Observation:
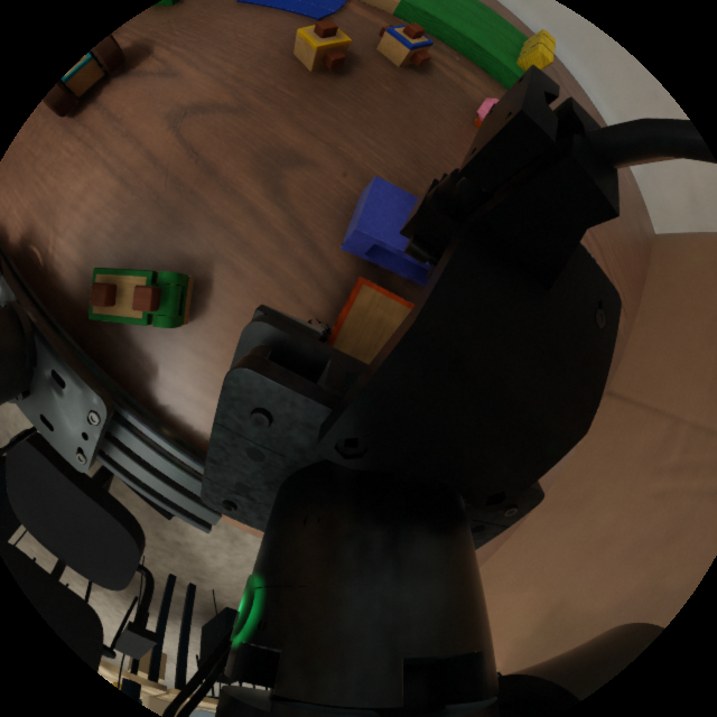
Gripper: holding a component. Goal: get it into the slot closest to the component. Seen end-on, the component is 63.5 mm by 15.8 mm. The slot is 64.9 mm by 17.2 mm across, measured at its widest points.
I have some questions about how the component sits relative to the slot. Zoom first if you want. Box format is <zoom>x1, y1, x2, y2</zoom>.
<zoom>320, 180, 500, 360</zoom>
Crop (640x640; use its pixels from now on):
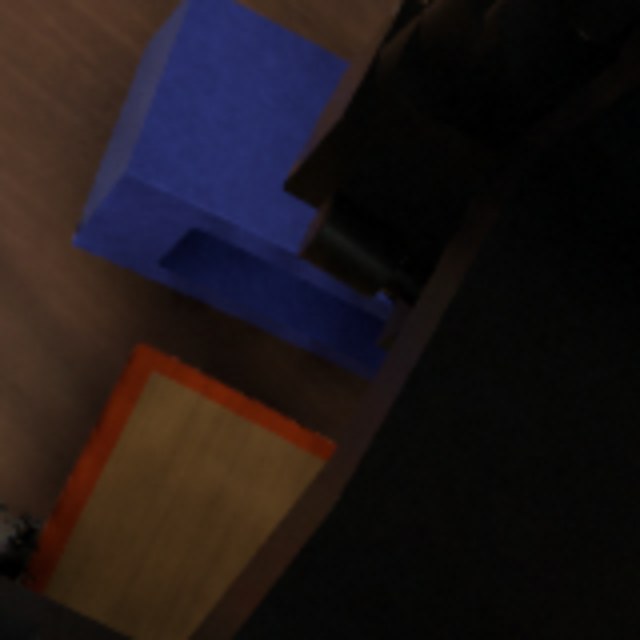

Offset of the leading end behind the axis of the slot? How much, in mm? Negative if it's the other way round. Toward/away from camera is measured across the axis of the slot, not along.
2

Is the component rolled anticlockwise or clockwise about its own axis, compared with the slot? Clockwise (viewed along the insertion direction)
Anticlockwise

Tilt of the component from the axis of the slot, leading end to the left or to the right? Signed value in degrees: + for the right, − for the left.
8.9

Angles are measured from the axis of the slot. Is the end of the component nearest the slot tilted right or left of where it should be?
right

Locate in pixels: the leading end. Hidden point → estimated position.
(297,438)

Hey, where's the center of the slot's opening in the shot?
(336,323)

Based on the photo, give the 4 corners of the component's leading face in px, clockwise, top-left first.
(140,337), (470,517), (430,529), (124,366)

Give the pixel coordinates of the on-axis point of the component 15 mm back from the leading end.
(263,515)

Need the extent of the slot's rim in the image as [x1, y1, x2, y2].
[154, 226, 505, 407]

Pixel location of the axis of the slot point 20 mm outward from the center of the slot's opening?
(311,424)

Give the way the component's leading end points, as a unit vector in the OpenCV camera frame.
[0.42, -0.90, 0.11]

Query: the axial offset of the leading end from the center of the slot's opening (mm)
22

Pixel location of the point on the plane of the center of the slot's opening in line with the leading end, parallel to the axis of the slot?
(325,326)
